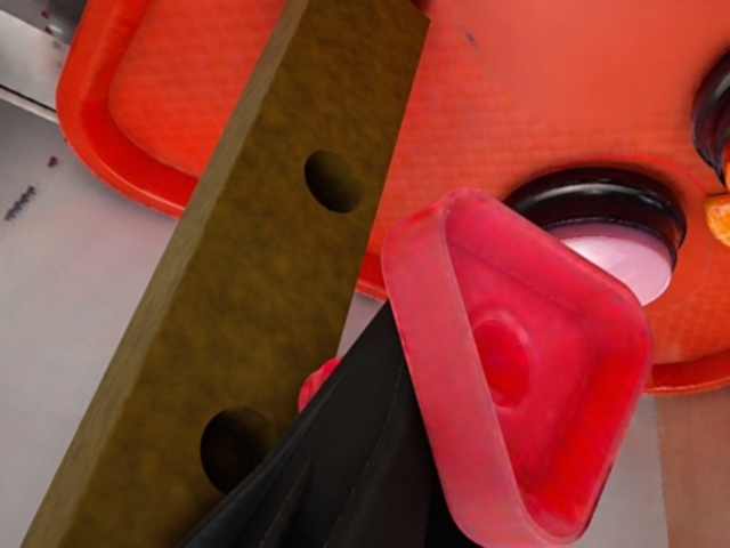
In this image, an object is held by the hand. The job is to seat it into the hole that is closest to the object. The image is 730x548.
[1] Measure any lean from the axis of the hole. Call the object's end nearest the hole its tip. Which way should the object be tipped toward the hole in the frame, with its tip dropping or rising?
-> dropping
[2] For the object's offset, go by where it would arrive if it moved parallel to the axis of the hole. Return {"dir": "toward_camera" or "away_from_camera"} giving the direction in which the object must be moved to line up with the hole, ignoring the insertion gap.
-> {"dir": "toward_camera"}
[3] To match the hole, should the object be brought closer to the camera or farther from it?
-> Closer
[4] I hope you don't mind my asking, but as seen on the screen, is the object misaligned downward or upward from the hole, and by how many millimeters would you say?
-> Upward, 1.8 mm
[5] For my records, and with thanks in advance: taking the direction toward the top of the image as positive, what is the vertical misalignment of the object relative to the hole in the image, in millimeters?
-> +1.8 mm
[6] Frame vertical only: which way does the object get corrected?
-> Toward the bottom
